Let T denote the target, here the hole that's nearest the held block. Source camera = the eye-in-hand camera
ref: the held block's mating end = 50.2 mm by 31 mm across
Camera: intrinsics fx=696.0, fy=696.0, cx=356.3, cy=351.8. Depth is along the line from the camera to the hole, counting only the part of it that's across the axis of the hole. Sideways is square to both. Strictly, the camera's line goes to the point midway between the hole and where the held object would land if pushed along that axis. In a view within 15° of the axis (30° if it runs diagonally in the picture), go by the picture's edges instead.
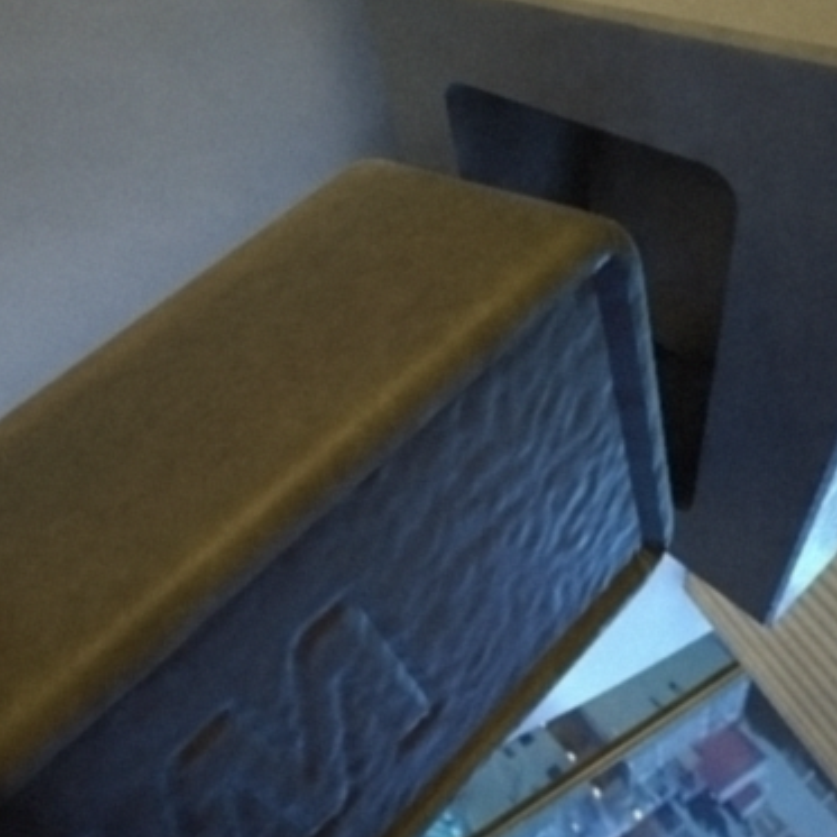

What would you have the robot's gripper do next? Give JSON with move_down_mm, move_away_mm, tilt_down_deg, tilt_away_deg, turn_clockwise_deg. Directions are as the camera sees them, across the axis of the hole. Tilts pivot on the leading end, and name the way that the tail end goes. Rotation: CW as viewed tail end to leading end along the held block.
{"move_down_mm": 0.0, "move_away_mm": -0.2, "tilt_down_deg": -2, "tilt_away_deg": 2, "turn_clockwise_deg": 8}

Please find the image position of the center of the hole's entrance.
(578, 320)

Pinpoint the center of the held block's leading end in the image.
(546, 348)

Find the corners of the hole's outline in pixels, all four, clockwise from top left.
(440, 76), (744, 177), (691, 520), (502, 386)

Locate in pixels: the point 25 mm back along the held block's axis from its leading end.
(380, 501)

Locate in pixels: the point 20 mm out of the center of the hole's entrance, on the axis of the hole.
(447, 432)

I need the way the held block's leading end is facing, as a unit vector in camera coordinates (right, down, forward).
[0.74, -0.61, 0.28]

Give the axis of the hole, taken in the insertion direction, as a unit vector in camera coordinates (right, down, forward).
[0.76, -0.60, 0.25]

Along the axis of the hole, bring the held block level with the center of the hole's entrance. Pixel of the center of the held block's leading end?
(577, 321)
